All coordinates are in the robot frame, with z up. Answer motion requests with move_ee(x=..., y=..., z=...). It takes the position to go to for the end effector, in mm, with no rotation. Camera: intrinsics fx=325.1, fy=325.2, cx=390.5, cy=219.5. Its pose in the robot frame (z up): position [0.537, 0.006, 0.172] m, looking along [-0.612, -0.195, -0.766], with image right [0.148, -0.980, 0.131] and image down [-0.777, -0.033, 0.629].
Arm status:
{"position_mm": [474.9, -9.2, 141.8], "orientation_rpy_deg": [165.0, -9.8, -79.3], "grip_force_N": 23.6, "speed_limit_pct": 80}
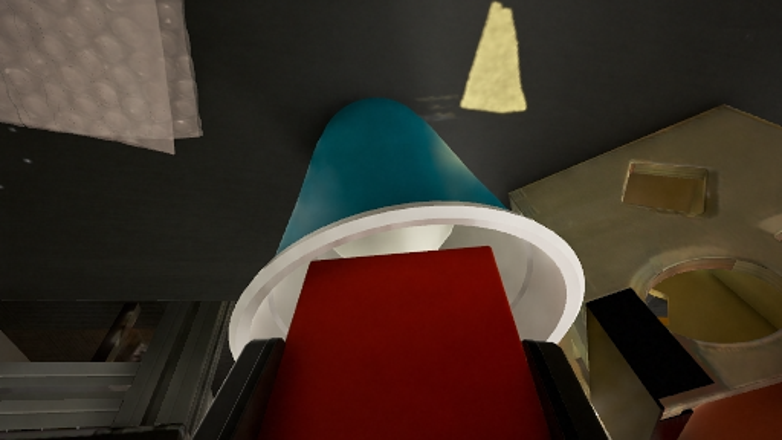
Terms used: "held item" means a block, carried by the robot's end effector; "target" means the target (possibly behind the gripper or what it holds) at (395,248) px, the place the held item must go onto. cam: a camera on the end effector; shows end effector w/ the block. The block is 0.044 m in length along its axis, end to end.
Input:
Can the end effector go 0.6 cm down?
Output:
move_ee(x=474.9, y=-9.2, z=135.8)
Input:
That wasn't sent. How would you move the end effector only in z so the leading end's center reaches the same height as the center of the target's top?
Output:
move_ee(x=474.9, y=-9.2, z=105.1)
